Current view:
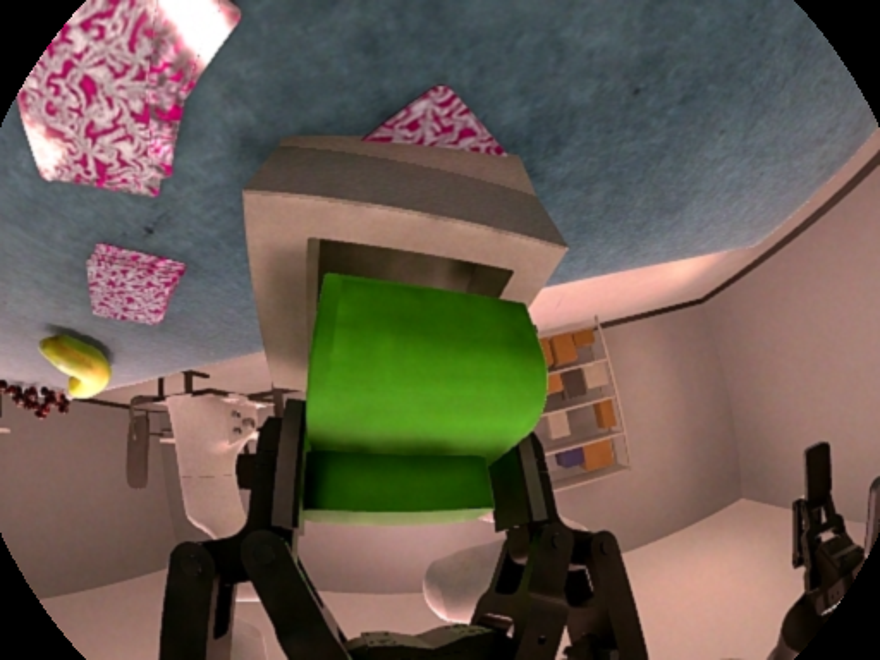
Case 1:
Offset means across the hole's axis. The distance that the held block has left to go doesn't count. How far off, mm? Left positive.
-4 mm

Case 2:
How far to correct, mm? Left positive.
4 mm

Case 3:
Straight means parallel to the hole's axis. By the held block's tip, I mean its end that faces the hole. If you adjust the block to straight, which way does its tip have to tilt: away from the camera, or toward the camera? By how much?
Toward the camera, 2 degrees

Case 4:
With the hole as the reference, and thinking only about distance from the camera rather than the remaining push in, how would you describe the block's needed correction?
Closer to the camera

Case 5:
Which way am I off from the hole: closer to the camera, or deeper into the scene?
Deeper into the scene.

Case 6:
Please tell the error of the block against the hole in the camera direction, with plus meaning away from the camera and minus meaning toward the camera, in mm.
+4 mm
